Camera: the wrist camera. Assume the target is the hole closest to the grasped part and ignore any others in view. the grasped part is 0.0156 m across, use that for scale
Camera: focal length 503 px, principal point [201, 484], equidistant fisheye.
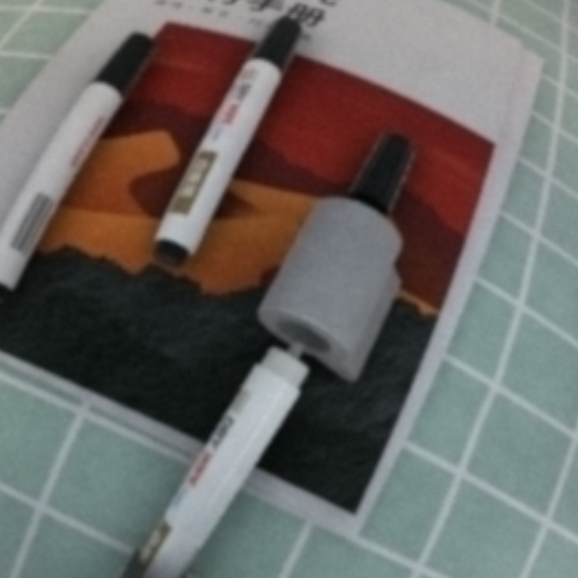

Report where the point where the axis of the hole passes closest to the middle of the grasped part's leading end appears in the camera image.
[300, 341]
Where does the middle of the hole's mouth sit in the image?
[303, 336]
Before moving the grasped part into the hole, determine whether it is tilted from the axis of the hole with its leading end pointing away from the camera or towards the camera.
Towards
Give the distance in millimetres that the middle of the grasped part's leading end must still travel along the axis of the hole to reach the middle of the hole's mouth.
2 mm
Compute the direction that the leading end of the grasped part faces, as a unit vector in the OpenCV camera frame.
[0.51, -0.83, -0.21]
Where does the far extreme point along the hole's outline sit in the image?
[299, 343]
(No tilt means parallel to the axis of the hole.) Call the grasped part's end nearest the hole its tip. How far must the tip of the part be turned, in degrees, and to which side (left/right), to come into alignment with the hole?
5 degrees, left
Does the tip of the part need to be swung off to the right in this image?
No.
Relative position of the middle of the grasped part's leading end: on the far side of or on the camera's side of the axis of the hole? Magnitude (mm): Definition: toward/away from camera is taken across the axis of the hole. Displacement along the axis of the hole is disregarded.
Hard to tell from this view: probably between 6 mm to the camera's side and 5 mm to the far side. A closer look or another angle would help.
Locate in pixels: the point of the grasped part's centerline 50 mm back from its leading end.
[216, 477]
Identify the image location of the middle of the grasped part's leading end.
[300, 342]
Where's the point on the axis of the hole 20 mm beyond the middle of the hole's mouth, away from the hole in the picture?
[275, 392]
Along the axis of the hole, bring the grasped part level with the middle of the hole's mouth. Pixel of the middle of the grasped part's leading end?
[303, 336]
